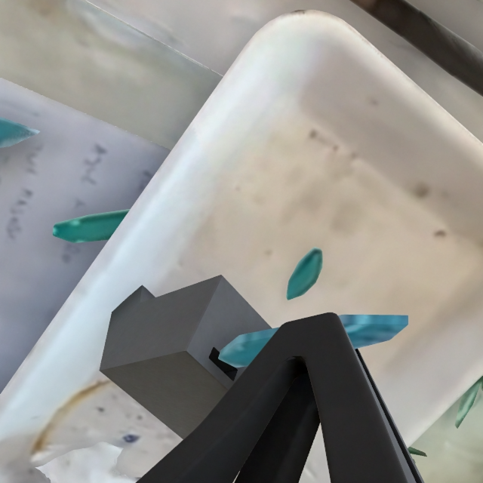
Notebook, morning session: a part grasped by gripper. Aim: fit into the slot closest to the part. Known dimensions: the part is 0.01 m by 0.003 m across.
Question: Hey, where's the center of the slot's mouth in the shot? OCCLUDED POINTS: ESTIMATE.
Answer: (223, 364)
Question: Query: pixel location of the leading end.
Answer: (220, 356)
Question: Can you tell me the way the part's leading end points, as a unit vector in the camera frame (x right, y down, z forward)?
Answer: [-0.84, 0.26, 0.48]
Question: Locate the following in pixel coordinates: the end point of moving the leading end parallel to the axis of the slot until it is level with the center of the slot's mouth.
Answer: (216, 357)
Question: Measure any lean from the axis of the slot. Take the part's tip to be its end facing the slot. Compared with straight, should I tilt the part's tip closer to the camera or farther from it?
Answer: Farther from the camera.
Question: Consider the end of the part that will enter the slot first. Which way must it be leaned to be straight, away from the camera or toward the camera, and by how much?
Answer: Away from the camera, 11°
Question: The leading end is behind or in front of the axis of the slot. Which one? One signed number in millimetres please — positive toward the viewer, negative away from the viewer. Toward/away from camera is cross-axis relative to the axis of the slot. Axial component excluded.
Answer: +2
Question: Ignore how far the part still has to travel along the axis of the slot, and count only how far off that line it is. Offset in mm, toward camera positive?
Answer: 2 mm
